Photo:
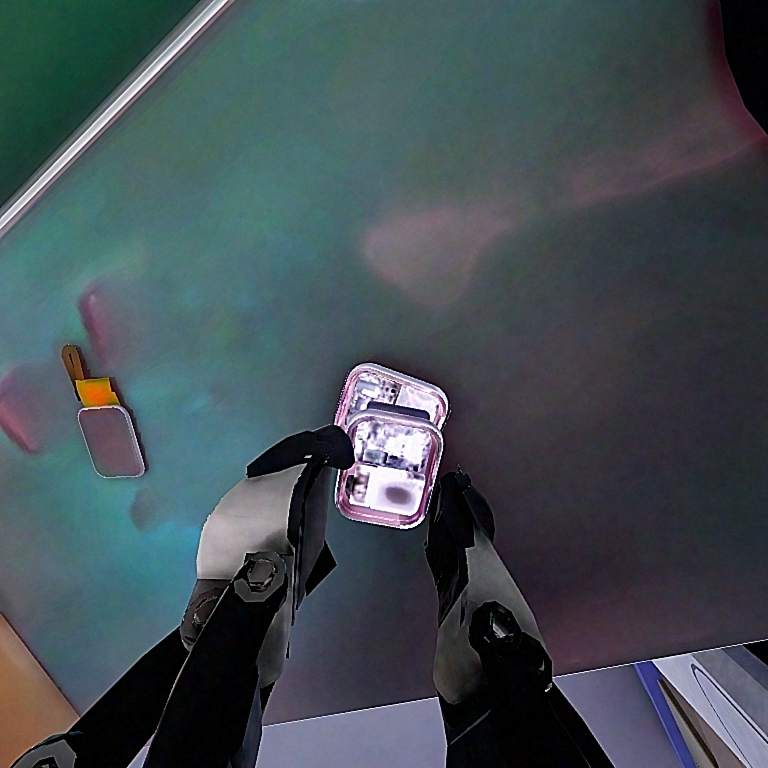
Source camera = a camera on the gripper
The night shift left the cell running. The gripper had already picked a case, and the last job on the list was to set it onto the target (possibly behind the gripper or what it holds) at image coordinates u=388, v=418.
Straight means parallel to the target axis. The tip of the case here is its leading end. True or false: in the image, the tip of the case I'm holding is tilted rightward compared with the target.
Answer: False
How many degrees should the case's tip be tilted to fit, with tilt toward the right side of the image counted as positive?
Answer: 8°
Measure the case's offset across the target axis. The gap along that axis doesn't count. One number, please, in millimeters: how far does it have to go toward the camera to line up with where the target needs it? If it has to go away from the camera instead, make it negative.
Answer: +15.8 mm
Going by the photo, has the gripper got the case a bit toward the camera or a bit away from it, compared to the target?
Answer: A bit away from the camera, 15.8 mm.
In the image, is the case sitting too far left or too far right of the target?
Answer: Right
